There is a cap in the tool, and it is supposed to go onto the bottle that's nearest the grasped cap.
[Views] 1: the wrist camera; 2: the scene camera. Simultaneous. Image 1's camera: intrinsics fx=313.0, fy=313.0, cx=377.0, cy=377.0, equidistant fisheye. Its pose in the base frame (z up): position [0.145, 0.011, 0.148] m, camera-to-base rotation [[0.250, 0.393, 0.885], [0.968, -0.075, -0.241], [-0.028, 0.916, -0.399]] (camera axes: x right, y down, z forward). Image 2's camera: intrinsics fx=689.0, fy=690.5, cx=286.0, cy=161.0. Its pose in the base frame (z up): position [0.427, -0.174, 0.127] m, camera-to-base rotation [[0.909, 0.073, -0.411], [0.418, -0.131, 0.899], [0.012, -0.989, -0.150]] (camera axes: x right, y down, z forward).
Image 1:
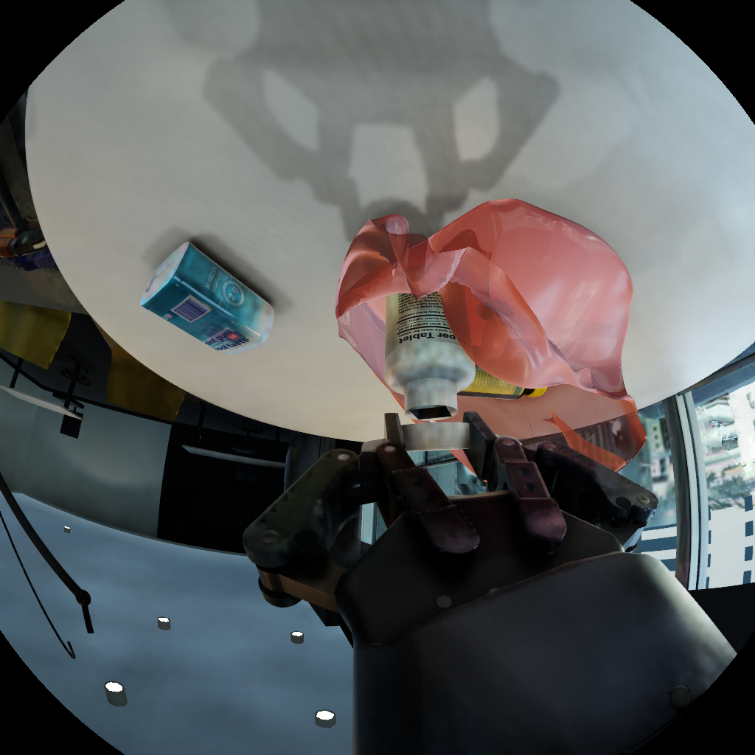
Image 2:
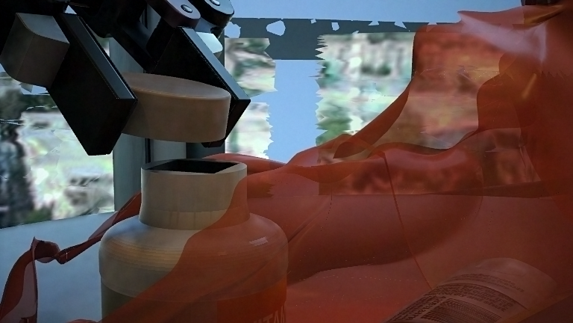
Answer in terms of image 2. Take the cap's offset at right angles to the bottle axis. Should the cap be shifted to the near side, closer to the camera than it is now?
Yes
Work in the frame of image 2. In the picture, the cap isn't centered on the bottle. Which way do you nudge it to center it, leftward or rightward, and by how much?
Rightward, 9.8 mm
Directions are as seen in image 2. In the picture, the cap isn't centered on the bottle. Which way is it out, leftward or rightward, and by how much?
Leftward, 9.8 mm
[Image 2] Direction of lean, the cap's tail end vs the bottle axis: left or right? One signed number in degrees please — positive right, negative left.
8
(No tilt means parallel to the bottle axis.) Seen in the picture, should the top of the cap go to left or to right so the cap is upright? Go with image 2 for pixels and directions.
left
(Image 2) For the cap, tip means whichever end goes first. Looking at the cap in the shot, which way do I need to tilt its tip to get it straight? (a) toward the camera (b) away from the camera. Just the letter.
a
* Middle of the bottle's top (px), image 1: (431, 413)
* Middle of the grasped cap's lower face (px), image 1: (432, 426)
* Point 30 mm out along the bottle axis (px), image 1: (432, 465)
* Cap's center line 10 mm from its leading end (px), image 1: (432, 445)
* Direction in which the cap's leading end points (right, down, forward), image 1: [-0.01, -0.97, 0.24]
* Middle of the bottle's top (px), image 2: (194, 165)
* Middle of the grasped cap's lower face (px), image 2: (160, 126)
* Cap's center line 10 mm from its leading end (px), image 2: (164, 93)
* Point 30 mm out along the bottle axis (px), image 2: (193, 62)
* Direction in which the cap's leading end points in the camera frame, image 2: [-0.16, 0.96, 0.22]
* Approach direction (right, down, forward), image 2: [-0.01, 0.99, 0.15]
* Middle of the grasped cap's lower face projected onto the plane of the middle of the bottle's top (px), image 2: (161, 162)
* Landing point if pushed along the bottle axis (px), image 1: (431, 406)
